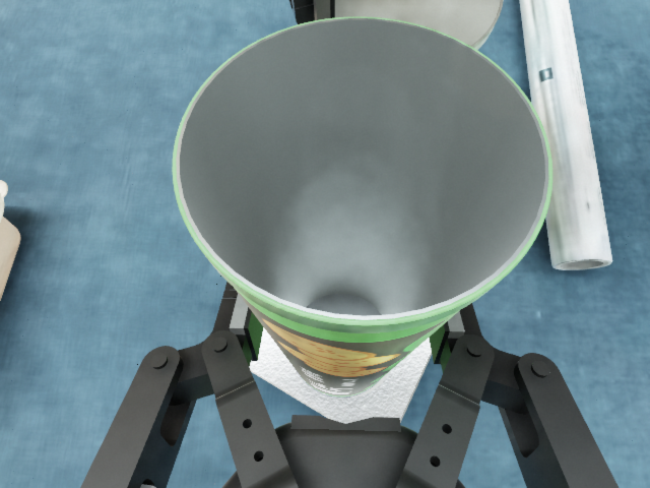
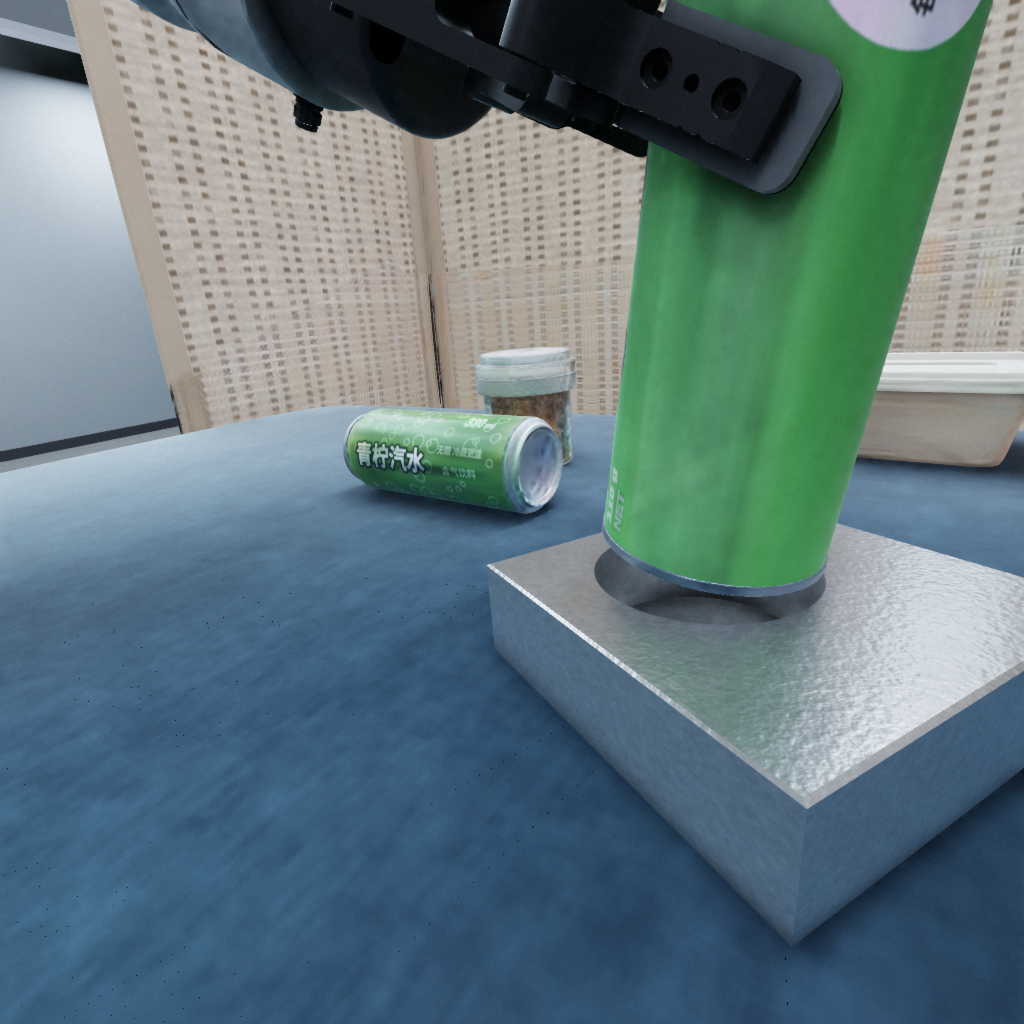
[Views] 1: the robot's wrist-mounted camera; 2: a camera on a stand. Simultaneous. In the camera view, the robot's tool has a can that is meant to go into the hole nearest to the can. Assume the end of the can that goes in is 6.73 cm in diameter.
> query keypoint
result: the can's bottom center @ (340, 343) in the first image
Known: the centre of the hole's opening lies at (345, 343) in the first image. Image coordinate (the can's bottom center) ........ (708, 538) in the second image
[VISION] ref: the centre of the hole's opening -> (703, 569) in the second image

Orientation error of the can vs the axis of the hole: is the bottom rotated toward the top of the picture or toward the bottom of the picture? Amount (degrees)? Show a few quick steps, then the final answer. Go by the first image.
Bottom at (340, 343)
50 mm back along its center line: (342, 326)
If it were straight, that would be at (340, 340)
The difference has a component of 14.6 px toward the top of the picture
At about 1.91 px/mm, that's 14.6 / 1.91 = 7.6 mm
Its rear end leans asin(7.6 / 50) = 9° that way, so its bottom points toward the bottom of the picture
So: 9 degrees down
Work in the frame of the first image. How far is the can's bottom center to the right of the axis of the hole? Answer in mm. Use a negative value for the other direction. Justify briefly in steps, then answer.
Bottom at (340, 343), hole at (345, 343)
Gap along the axis ≈ 9.2 mm
Pushed straight in, it lands at (340, 343)
Its miss has a component of 5.3 px to the left
Scale that way ≈ 1.47 px/mm
Offset = 5.3 / 1.47 = 3.6 mm
So: -3.6
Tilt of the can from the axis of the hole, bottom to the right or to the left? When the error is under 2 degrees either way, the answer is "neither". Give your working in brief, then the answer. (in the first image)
Bottom at (340, 343)
50 mm back along its center line: (342, 326)
If it were straight, that would be at (340, 340)
The difference has a component of 2.1 px to the right
At about 1.86 px/mm, that's 2.1 / 1.86 = 1.1 mm
Its rear end leans asin(1.1 / 50) = 1° that way, so its bottom points to the left
So: neither
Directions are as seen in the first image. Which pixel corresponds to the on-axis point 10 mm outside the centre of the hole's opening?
(345, 343)
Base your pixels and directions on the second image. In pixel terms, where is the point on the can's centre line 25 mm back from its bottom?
(723, 464)
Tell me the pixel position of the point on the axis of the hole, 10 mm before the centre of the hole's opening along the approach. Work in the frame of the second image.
(704, 540)
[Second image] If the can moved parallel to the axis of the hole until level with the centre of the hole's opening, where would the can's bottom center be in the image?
(707, 565)
